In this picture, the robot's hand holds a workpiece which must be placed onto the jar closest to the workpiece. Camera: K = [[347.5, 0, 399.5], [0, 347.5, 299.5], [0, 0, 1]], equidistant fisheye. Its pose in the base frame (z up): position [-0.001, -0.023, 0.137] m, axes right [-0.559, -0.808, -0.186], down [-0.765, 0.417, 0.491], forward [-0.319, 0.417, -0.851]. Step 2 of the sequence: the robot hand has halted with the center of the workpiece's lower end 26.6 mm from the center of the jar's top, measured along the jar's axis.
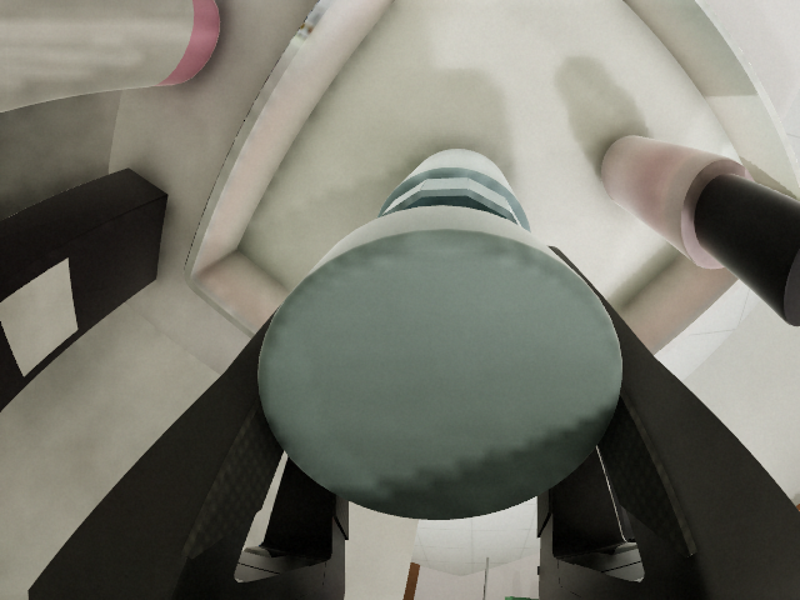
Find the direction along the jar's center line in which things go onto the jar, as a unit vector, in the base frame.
[0.00, 0.00, -1.00]
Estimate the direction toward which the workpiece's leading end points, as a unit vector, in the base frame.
[-0.02, 0.14, -0.99]
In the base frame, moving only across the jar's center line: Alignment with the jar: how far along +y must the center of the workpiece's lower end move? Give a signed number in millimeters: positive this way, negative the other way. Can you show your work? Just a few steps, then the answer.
Move right ≈ -0.5 mm, along [-0.62, -0.78, 0.00]
Move farther from the camera ≈ -0.1 mm, along [-0.78, 0.62, 0.00]
y: -0.5 × -0.78 + -0.1 × 0.62 = 0.3 mm
=> 0.3
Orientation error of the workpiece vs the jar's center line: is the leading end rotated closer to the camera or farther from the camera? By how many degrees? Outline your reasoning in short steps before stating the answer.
If it were straight, the workpiece would be seen about 38° from end-on
It's seen about 33° from end-on
Its tail end leans 38 - 33 = 5° closer to the camera, so its leading end points farther from the camera
=> Farther, 5°
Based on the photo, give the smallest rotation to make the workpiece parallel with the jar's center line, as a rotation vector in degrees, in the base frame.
[-8, -1, 0]
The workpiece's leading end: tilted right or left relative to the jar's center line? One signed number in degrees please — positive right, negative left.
-6
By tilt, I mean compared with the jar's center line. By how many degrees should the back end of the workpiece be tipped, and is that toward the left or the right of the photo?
6°, toward the left.
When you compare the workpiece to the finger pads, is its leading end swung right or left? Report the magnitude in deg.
Left, 1°
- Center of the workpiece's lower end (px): [439, 350]
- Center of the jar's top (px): [448, 271]
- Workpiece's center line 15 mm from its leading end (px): [440, 423]
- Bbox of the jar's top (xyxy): [366, 188, 532, 340]
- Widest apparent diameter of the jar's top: 167 px
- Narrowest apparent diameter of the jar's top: 151 px
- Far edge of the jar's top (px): [438, 340]
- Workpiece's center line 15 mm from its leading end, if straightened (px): [426, 431]
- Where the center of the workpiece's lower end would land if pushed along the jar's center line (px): [450, 272]
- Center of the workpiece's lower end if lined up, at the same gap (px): [435, 349]
